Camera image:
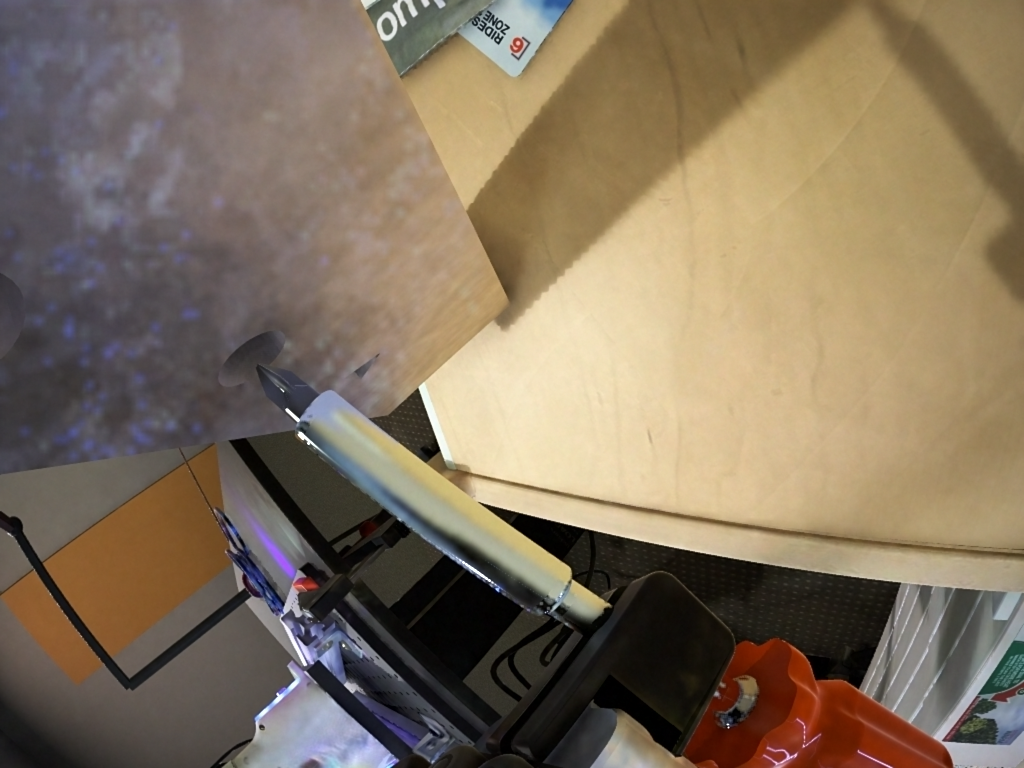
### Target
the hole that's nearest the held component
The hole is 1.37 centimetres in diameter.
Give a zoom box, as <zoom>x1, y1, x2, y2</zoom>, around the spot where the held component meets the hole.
<zoom>150, 310, 420, 580</zoom>
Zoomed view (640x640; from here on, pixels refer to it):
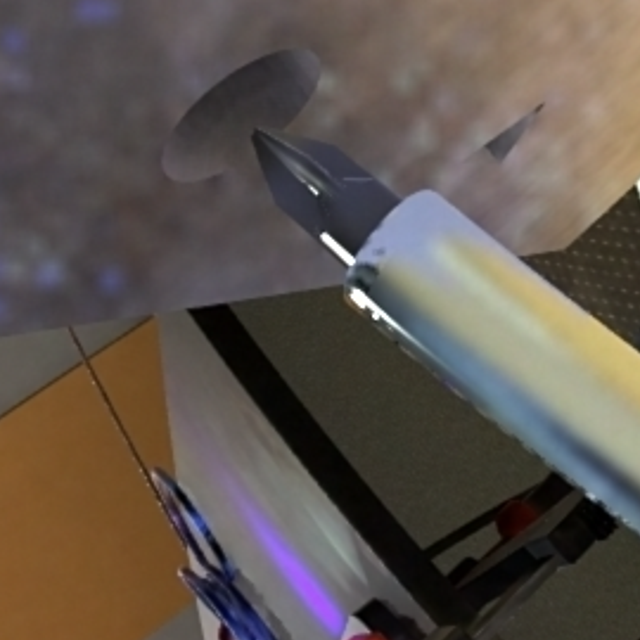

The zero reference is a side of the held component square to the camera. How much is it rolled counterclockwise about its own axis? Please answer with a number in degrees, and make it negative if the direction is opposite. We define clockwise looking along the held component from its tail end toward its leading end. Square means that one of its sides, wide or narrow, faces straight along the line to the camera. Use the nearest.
30

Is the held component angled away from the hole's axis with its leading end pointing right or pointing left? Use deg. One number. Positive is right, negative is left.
-12

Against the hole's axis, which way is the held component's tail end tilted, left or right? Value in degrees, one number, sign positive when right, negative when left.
12
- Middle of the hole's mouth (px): (242, 116)
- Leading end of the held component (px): (256, 131)
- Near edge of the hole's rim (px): (218, 82)
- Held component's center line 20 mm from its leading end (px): (469, 311)
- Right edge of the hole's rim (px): (319, 59)
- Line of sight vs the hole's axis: 66 deg
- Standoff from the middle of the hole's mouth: 1.6 mm
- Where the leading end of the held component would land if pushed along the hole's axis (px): (244, 113)
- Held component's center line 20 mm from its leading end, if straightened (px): (426, 358)
